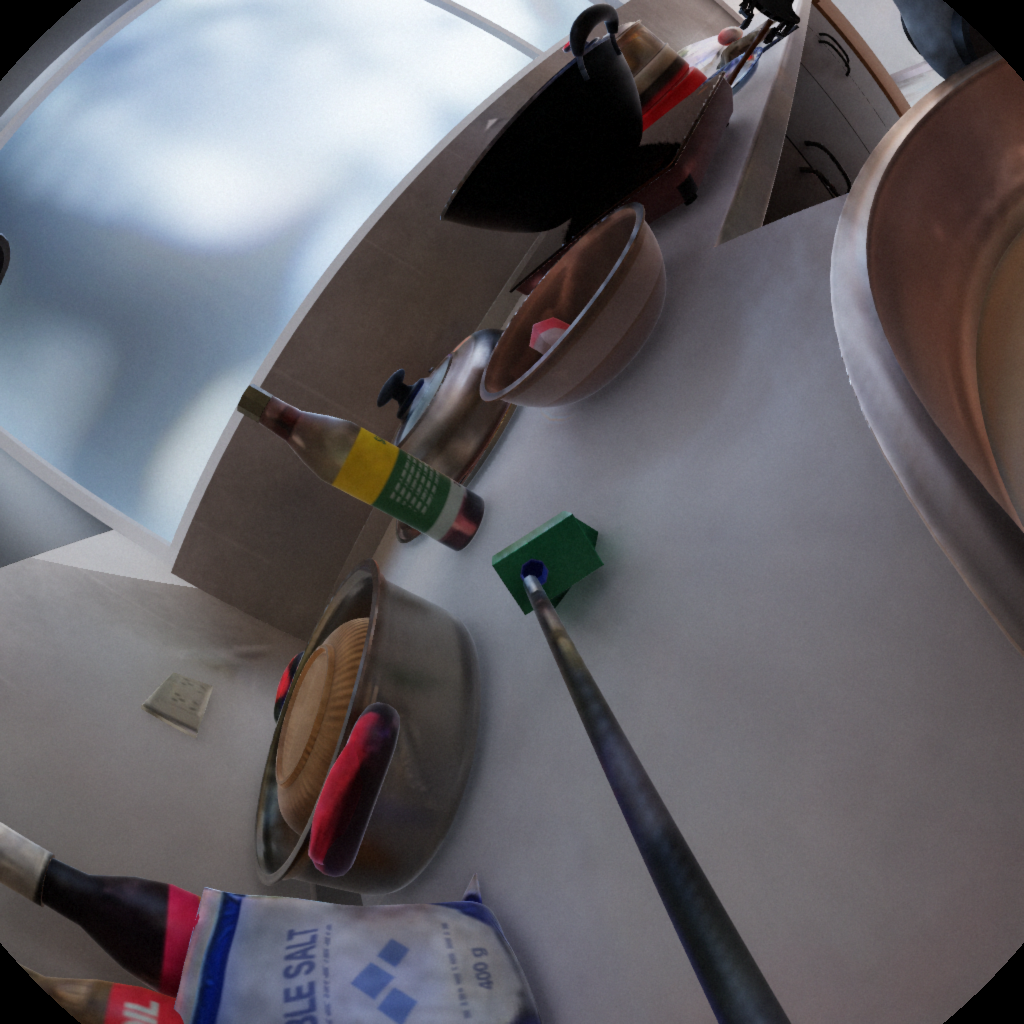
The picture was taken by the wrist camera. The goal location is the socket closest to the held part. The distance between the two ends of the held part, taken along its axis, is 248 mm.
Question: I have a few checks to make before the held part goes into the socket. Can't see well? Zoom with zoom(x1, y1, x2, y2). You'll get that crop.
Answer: zoom(470, 540, 570, 640)
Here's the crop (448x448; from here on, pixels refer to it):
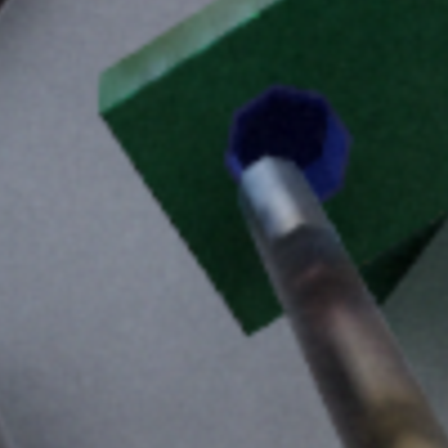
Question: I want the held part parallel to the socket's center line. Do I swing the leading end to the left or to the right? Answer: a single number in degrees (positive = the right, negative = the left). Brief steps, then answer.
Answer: Leading end at [273, 193]
50 mm back along its center line: [342, 333]
If it were straight, that would be at [323, 322]
The difference has a component of 19.0 px to the right
At about 12.37 px/mm, that's 19.0 / 12.37 = 1.5 mm
Its rear end leans asin(1.5 / 50) = 2° that way, so its leading end points to the left
Final answer: 2
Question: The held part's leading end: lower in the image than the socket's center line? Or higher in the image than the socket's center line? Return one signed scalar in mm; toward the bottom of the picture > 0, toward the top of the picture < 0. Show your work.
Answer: Leading end at [273, 193], socket at [288, 150]
Gap along the axis ≈ 6.6 mm
Pushed straight in, it lands at [268, 180]
Its miss has a component of 29.7 px toward the bottom of the picture
Scale that way ≈ 9.14 px/mm
Offset = 29.7 / 9.14 = 3.2 mm
Final answer: 3.2
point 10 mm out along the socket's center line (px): [296, 169]
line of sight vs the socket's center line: 12 deg
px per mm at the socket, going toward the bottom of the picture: 9.2
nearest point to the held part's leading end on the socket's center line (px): [293, 162]
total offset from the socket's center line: 3.9 mm
